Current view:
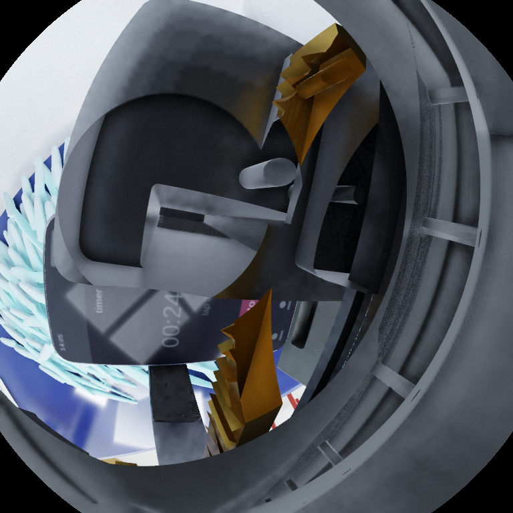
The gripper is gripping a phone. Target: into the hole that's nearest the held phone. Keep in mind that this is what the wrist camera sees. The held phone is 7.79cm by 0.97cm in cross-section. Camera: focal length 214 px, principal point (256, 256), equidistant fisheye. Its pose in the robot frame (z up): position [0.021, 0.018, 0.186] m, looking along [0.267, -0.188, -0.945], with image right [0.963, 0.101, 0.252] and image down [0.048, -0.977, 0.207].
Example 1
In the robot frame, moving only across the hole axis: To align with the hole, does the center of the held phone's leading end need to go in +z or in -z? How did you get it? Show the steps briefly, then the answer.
Move down in the image ≈ 1.4 mm, along [0.11, -0.88, 0.46]
Move away from the camera ≈ -3.3 mm, along [-0.47, -0.45, -0.76]
z: 1.4 × 0.46 + -3.3 × -0.76 = 3.2 mm
Final answer: +z

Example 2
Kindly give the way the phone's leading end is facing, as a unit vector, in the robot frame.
[0.95, -0.12, -0.29]

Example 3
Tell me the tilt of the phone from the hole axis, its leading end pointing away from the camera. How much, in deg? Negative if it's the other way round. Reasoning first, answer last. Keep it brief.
If it were straight, the phone would be seen about 36° from end-on
It's seen about 46° from end-on
Its tail end leans 46 - 36 = 10° away from the camera, so its leading end points toward the camera
Final answer: -10

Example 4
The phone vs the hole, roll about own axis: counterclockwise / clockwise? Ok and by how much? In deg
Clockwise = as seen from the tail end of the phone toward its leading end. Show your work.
Across its leading end, its midline runs from (283, 341) to (305, 255)
Matched to the hole, that would run from (283, 341) to (304, 255)
So it's rolled about 0°
Final answer: 0 deg

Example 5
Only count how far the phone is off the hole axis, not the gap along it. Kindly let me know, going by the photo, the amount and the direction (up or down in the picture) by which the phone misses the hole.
Up, 1.4 mm

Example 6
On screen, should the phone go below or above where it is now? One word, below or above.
below

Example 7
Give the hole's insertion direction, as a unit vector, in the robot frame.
[0.88, -0.13, -0.46]

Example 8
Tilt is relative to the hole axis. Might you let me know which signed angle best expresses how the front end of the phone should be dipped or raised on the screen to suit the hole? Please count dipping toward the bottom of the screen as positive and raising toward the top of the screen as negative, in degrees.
-5°

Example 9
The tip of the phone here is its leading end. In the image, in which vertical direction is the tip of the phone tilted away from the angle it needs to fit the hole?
Down

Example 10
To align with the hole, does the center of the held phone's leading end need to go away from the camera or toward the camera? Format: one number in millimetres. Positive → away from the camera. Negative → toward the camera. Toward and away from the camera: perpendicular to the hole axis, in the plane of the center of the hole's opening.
-3.3
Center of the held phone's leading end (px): (294, 301)
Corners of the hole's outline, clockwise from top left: (314, 245), (331, 249), (303, 350), (289, 343)
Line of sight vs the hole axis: 32 deg
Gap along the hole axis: 16.1 mm
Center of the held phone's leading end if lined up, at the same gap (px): (298, 302)
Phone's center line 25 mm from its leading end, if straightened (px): (270, 304)
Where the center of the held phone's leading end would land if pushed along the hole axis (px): (306, 299)
